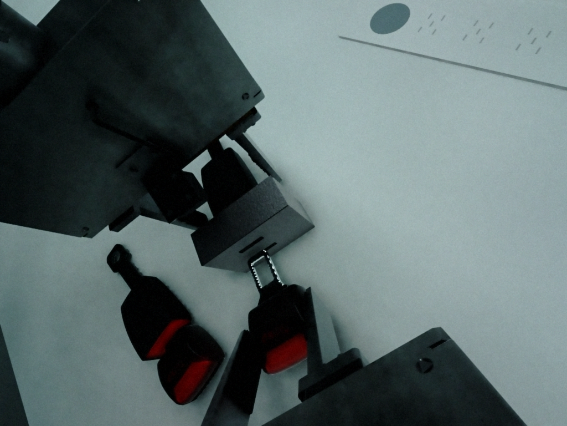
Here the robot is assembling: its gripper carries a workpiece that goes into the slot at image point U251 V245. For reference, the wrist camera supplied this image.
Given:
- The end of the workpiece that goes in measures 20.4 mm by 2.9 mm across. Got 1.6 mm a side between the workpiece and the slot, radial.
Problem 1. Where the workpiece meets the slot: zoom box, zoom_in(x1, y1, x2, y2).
zoom_in(180, 220, 330, 370)
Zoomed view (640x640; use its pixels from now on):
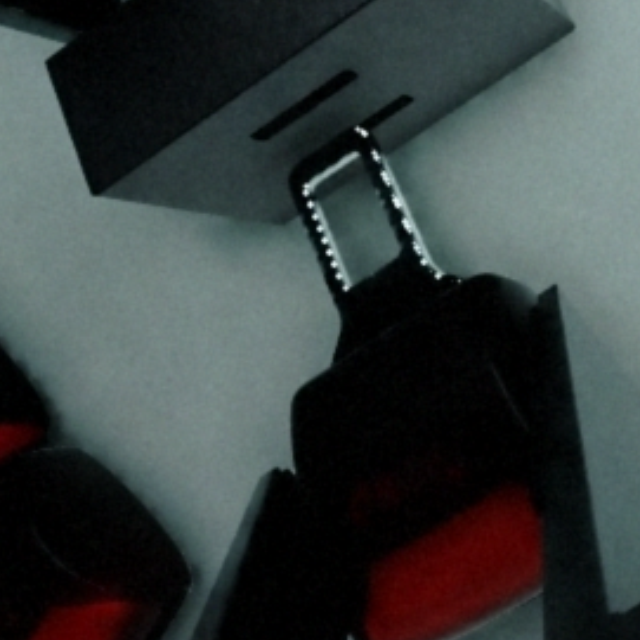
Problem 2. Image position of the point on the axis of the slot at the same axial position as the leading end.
(310,119)
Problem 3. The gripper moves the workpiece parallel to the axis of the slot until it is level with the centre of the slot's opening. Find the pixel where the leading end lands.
(319,134)
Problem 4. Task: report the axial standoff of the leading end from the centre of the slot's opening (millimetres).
3.0
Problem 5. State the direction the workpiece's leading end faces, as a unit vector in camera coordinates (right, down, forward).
[-0.40, -0.74, 0.53]
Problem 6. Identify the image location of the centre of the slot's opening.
(304,106)
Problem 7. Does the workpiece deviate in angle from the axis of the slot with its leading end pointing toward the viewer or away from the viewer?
away
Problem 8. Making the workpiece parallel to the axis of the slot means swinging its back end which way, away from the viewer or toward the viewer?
away
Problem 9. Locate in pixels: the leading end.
(325,146)
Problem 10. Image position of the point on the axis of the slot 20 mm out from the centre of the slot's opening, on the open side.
(347,198)
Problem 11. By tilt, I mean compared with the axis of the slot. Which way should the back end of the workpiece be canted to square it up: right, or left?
It should be canted right.
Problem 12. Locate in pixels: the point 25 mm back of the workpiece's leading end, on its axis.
(371,256)
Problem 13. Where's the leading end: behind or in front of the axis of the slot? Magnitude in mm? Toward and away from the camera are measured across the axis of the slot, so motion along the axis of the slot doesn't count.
15.8 mm behind
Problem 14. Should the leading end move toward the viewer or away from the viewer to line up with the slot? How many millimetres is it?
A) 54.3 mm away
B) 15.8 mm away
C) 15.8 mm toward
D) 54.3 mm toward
C
